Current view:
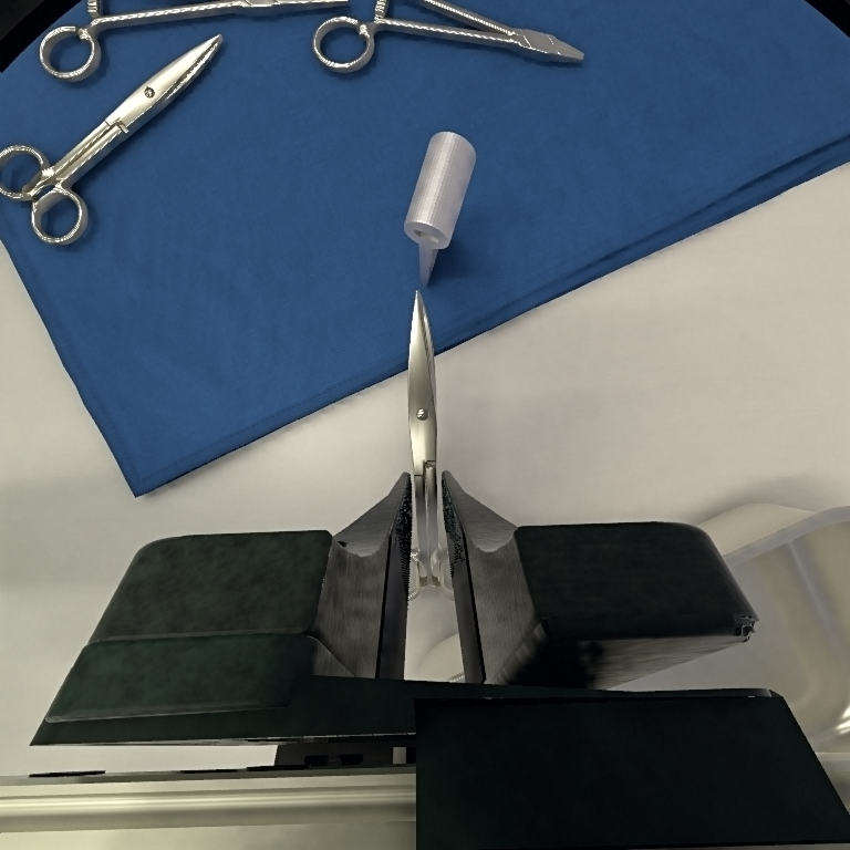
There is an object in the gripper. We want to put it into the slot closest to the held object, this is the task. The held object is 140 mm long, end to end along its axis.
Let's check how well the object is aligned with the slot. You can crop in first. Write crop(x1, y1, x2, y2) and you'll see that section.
crop(340, 200, 550, 410)
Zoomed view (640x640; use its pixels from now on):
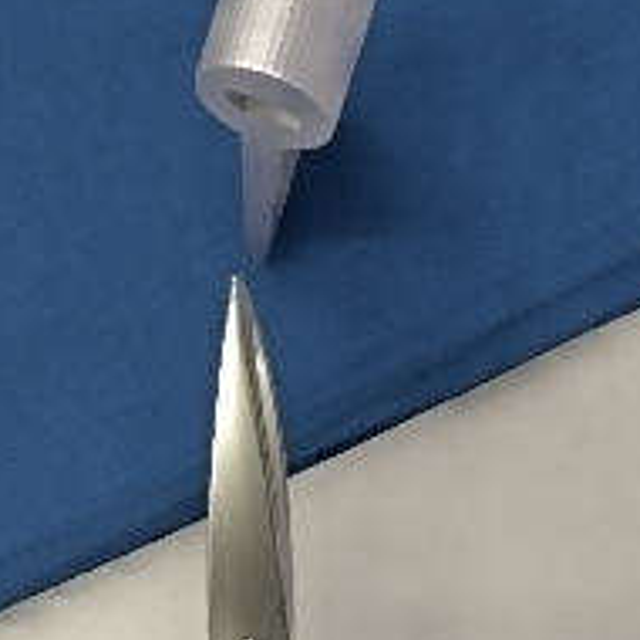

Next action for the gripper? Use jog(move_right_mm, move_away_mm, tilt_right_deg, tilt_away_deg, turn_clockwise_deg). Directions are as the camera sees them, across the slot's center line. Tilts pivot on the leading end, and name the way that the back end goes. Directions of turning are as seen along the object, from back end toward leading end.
jog(-3.0, 0.2, -21, -11, 0)
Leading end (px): (237, 274)
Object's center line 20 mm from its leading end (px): (244, 443)
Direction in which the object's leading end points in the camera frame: [-0.04, -0.96, -0.27]
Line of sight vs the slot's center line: 66.1 deg
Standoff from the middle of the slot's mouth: 19.4 mm
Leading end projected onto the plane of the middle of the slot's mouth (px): (286, 118)
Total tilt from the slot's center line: 23.7 deg
